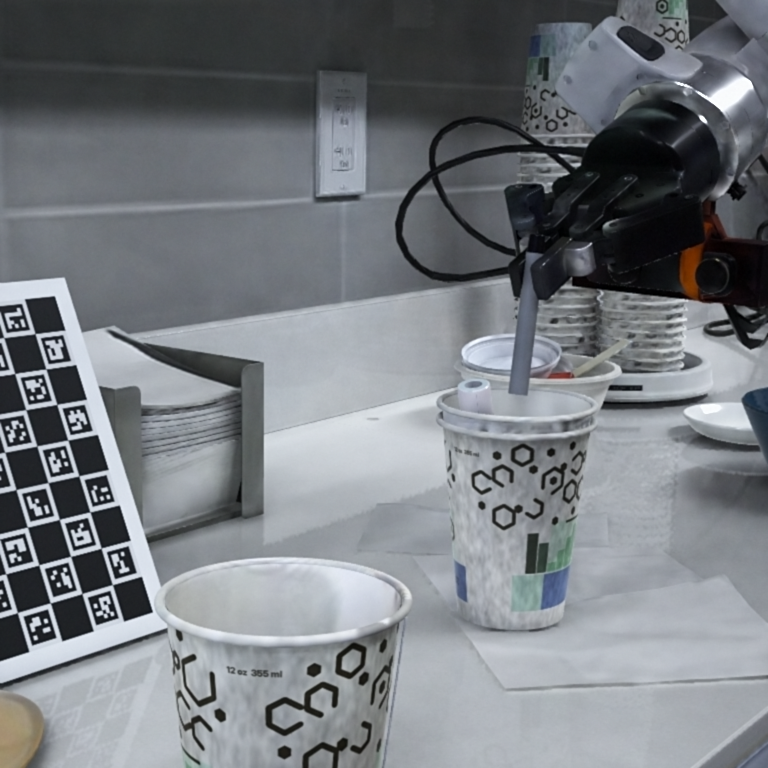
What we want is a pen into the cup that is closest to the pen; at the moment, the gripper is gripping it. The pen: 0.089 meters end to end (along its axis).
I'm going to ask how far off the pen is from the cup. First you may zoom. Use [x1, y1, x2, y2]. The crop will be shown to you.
[410, 240, 650, 480]
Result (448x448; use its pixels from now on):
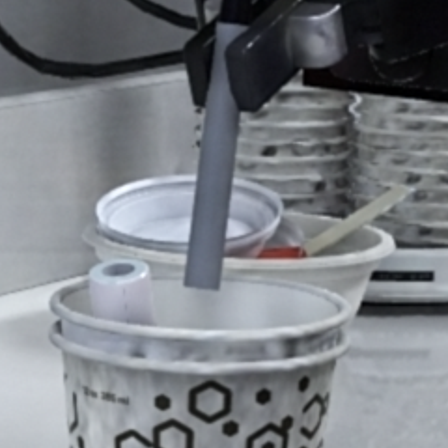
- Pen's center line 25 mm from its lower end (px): [211, 204]
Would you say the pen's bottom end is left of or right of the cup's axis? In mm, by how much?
0.5 mm right
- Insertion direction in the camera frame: [-0.02, 0.98, 0.18]
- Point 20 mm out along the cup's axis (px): [201, 235]
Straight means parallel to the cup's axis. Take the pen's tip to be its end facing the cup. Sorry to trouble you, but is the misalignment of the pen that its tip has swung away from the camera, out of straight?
No
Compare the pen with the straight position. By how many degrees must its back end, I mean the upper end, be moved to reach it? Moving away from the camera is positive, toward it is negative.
-7.4°
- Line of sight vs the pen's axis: 86.7 deg
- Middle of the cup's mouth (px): [199, 301]
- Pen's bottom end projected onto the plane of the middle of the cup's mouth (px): [200, 302]
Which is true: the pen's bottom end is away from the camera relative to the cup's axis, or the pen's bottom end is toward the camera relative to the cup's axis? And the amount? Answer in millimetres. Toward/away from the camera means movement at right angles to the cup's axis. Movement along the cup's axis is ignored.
Hard to tell from this view: probably between 9.0 mm toward and 3.0 mm away. I'd look again from closer, or from another side.
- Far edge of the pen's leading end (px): [201, 286]
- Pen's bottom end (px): [201, 288]
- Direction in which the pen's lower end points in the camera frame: [-0.12, 0.99, 0.06]
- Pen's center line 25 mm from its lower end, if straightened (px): [204, 205]
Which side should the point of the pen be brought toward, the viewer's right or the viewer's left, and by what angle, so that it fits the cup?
The viewer's right, 4.9°
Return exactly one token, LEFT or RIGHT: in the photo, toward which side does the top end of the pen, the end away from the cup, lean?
RIGHT
